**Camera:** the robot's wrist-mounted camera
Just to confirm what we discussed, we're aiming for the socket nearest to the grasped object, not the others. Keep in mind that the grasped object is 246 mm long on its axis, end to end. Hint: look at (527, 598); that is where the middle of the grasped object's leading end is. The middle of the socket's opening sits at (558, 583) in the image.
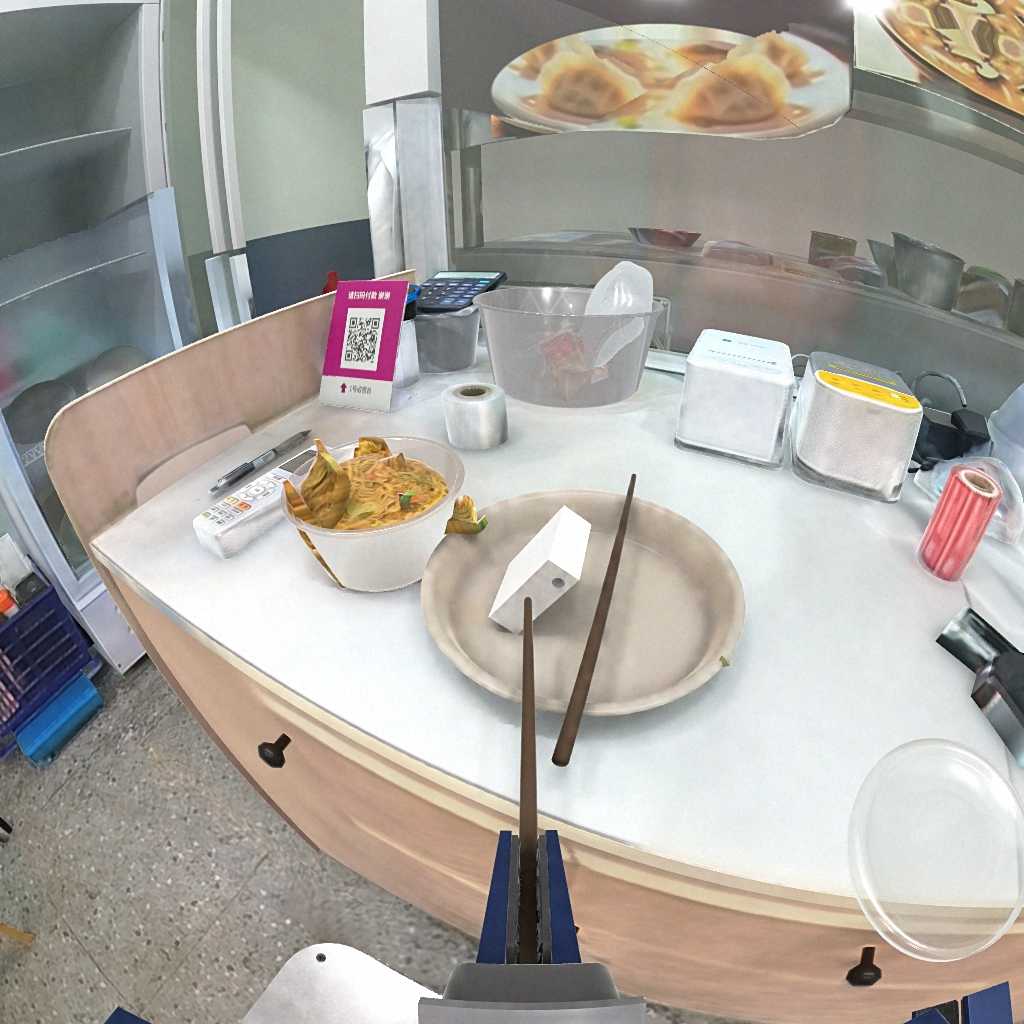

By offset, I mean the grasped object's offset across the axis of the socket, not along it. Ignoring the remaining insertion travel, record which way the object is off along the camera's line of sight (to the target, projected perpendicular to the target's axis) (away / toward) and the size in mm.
Away, 5 mm

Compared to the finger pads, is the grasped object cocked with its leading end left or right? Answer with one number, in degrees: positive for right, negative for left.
0

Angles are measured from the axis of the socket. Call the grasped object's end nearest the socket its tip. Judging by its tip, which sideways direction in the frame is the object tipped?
Left

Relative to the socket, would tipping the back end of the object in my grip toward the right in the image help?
No

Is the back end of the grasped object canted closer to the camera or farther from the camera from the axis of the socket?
closer
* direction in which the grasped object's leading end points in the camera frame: [0.02, -0.56, 0.83]
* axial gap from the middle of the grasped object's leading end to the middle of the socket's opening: 13 mm
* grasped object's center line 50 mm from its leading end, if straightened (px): (502, 674)
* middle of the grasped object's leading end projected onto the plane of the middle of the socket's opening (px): (533, 582)
